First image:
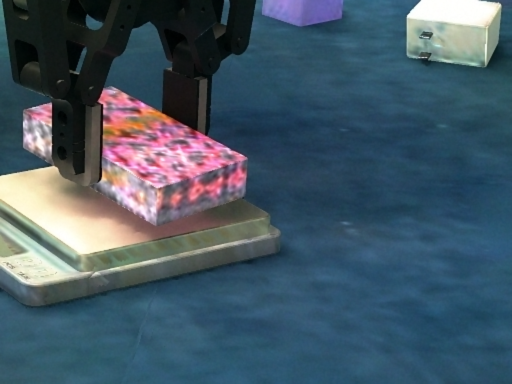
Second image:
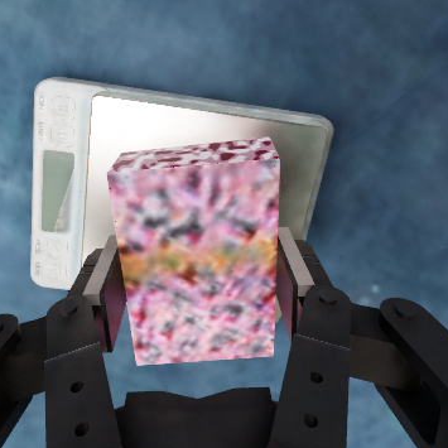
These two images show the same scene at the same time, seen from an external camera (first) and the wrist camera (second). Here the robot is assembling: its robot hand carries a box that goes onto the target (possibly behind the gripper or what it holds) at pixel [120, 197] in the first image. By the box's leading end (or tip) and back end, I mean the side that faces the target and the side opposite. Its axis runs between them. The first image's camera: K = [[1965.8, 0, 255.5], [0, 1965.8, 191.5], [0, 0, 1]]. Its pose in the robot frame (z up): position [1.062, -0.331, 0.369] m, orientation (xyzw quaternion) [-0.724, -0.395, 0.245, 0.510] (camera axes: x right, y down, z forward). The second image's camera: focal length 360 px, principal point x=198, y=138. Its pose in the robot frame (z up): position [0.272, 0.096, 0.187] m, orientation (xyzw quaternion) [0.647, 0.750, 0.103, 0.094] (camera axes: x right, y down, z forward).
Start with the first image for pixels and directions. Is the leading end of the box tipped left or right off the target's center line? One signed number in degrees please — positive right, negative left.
-5
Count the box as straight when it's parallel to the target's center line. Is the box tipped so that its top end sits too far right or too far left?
right
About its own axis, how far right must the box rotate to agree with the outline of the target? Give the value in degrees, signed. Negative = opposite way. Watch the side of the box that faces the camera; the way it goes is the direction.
-12
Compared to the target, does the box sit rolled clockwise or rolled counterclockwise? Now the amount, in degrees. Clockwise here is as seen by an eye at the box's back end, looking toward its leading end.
Counterclockwise, 12 deg
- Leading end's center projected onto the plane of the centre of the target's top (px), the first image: x=130, y=199
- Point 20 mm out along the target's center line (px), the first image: x=121, y=156
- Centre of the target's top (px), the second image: x=194, y=219
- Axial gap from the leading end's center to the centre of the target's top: 13.1 mm
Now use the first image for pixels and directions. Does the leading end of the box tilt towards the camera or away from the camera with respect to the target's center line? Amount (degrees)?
Away, 4 deg
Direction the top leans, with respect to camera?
Toward the camera.
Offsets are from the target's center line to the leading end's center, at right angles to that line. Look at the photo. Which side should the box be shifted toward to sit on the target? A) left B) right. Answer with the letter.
A
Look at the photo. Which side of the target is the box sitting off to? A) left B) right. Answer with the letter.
B
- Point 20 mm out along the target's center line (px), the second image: x=193, y=244
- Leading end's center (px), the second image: x=199, y=244
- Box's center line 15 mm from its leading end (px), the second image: x=200, y=270
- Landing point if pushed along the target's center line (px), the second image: x=199, y=227
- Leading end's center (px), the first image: x=130, y=171
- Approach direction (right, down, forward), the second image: [0.01, -0.28, 0.96]
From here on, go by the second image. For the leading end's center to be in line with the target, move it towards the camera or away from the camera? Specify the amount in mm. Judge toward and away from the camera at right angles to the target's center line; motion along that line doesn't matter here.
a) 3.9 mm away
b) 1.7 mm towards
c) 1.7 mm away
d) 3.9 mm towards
d
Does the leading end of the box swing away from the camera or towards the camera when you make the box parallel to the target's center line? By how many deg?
Away, 6 deg
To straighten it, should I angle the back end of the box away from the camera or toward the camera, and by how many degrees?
Toward the camera, 6 degrees
